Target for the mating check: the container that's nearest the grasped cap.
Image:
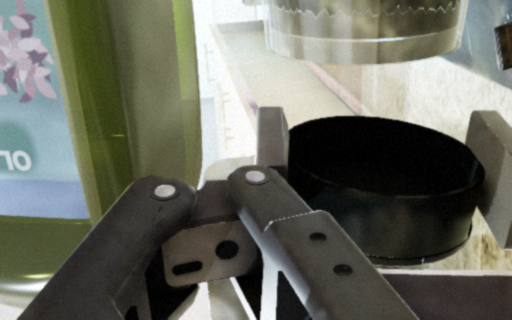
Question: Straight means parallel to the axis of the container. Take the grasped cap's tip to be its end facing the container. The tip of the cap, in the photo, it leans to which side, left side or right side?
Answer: right

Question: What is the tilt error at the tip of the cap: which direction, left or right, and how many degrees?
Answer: Right, 7°

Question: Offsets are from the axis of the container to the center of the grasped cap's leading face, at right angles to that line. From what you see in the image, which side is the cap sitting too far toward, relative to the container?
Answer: The right

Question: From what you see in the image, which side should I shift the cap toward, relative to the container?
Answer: The left
